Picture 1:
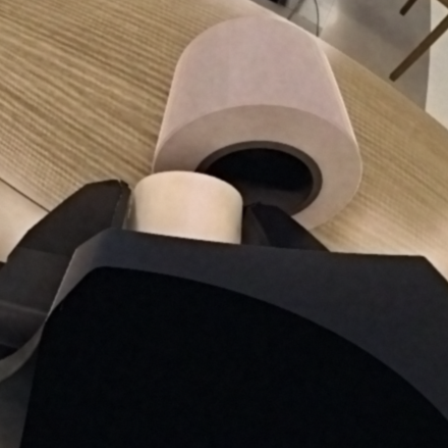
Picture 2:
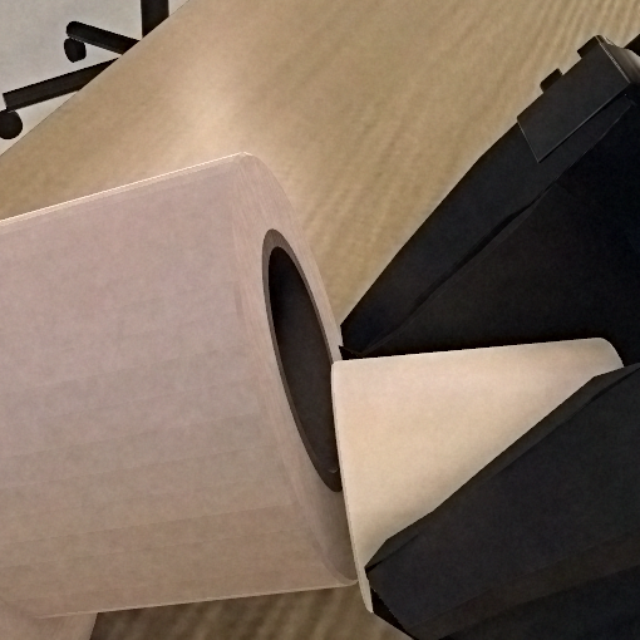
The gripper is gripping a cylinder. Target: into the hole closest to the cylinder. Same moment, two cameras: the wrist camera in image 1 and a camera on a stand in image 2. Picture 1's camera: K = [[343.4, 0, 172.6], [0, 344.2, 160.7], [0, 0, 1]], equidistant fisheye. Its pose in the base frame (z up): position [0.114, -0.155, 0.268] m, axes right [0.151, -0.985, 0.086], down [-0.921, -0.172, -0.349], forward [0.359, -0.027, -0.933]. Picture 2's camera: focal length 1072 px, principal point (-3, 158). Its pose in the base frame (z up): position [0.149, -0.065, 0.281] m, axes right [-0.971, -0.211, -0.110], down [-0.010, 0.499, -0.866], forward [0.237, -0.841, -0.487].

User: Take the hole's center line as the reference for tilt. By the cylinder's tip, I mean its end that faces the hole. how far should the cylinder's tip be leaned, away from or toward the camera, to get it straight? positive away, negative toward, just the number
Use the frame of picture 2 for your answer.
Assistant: +7°
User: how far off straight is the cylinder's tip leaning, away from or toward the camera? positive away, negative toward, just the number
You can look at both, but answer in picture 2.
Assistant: -7°
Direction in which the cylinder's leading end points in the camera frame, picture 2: [-0.93, 0.15, 0.32]
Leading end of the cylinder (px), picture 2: (349, 483)
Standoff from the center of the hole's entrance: 3.2 mm
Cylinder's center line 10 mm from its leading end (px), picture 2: (437, 478)
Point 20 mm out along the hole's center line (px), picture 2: (464, 325)
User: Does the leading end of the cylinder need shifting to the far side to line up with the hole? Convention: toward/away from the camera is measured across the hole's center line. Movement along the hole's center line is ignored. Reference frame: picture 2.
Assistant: Yes
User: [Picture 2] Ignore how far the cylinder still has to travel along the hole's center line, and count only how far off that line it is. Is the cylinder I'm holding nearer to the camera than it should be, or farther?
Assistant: It's nearer than it should be.
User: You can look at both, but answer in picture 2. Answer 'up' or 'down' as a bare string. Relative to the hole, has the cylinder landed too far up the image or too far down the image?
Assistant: down
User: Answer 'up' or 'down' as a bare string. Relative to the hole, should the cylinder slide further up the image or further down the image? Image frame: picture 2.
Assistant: up
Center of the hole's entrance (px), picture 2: (306, 356)
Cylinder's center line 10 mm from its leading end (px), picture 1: (183, 233)
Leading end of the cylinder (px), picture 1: (188, 198)
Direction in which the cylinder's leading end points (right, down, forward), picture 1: [0.13, -0.84, 0.53]
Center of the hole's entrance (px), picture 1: (257, 187)
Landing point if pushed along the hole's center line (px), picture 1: (189, 188)
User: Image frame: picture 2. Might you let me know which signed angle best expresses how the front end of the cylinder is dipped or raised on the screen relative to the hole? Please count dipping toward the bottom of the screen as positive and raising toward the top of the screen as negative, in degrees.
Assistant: -6°
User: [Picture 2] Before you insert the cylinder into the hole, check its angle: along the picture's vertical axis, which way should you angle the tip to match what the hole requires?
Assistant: Down
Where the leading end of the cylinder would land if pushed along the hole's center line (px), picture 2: (322, 486)
